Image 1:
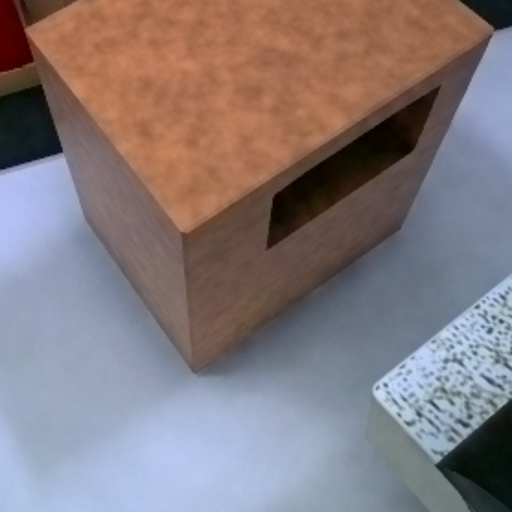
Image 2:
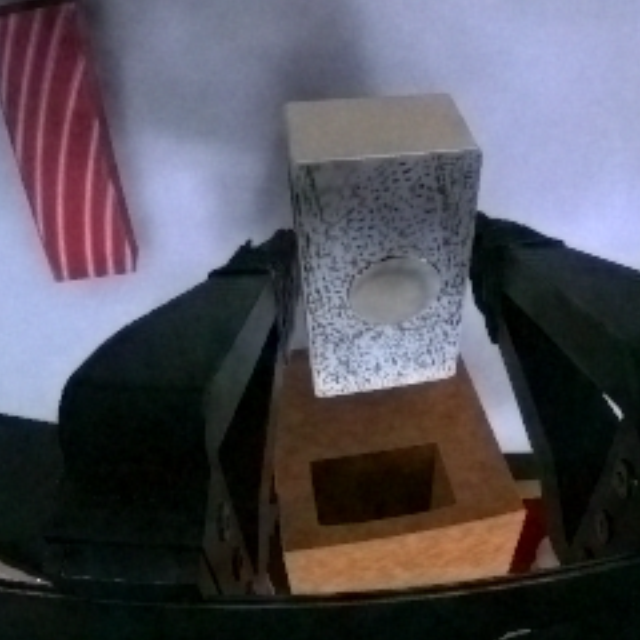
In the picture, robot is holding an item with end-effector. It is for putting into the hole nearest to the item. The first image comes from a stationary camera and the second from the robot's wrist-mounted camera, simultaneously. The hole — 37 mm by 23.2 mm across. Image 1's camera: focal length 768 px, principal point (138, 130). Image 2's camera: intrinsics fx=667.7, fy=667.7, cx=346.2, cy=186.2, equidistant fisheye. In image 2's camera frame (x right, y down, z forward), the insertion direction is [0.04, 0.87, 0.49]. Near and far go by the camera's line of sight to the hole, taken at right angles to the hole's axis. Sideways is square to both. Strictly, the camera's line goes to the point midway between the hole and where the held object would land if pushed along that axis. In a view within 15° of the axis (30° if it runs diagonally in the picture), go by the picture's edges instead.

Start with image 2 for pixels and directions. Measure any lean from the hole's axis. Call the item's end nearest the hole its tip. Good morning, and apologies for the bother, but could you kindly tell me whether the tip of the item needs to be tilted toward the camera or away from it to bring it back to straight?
Toward
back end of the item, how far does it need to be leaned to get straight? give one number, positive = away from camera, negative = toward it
+9°
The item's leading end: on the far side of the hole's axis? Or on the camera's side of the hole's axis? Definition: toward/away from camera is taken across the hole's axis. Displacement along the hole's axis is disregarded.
far side
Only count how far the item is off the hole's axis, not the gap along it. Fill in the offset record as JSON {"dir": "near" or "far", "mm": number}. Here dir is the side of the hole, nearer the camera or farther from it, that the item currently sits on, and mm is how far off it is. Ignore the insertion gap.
{"dir": "far", "mm": 19.9}
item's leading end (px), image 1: (437, 351)
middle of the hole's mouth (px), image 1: (350, 169)
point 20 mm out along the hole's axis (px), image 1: (432, 254)
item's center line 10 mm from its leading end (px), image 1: (482, 395)
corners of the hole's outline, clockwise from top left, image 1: (273, 193), (443, 81), (413, 150), (265, 251)
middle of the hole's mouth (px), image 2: (381, 484)
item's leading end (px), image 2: (378, 356)
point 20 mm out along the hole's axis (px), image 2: (381, 439)
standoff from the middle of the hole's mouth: 30.6 mm
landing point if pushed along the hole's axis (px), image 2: (378, 429)
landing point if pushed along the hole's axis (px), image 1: (324, 226)
